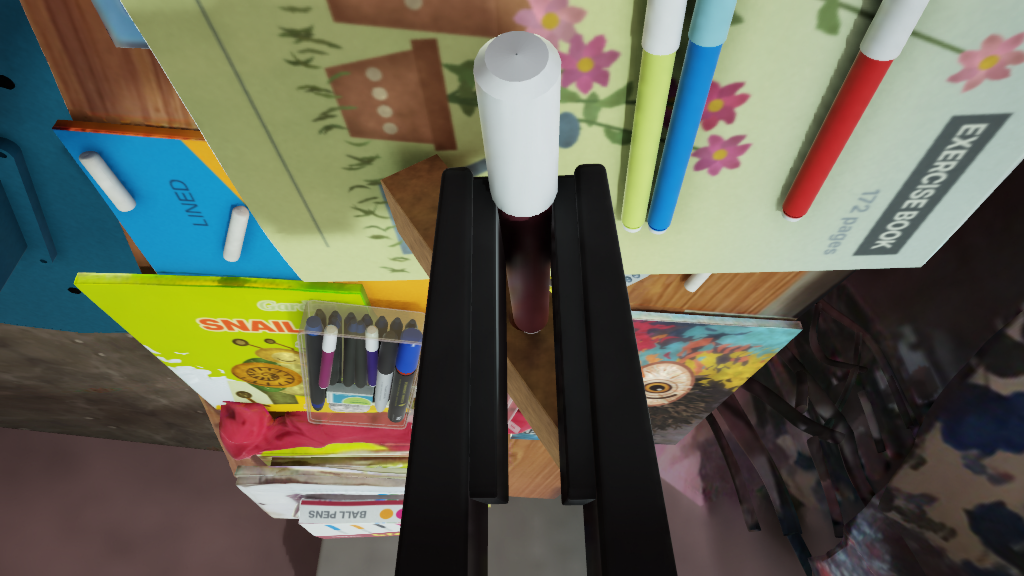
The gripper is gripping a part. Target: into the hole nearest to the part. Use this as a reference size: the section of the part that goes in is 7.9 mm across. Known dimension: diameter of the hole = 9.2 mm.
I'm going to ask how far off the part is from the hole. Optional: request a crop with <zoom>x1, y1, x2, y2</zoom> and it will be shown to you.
<zoom>430, 230, 580, 380</zoom>
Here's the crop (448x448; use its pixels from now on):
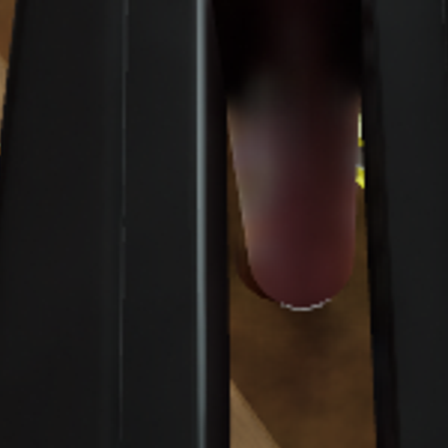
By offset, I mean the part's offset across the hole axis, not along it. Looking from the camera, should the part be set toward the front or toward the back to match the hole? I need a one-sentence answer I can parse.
It should be set toward the back.
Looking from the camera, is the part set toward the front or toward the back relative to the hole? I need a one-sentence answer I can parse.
It is set toward the front.
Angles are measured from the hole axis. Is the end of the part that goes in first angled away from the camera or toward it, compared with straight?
away
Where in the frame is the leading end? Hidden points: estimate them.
(302, 275)
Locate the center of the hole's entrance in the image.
(290, 254)
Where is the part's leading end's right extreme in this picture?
(343, 273)
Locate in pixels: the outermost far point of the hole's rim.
(288, 206)
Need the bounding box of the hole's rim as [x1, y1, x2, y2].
[234, 206, 347, 303]
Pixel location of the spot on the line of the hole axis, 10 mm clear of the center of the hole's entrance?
(286, 185)
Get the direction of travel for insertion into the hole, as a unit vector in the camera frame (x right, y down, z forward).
[0.05, 0.56, 0.83]
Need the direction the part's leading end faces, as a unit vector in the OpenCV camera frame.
[0.05, 0.35, 0.94]
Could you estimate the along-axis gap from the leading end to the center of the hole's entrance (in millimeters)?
2.2 mm
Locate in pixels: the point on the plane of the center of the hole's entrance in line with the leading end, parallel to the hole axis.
(303, 289)
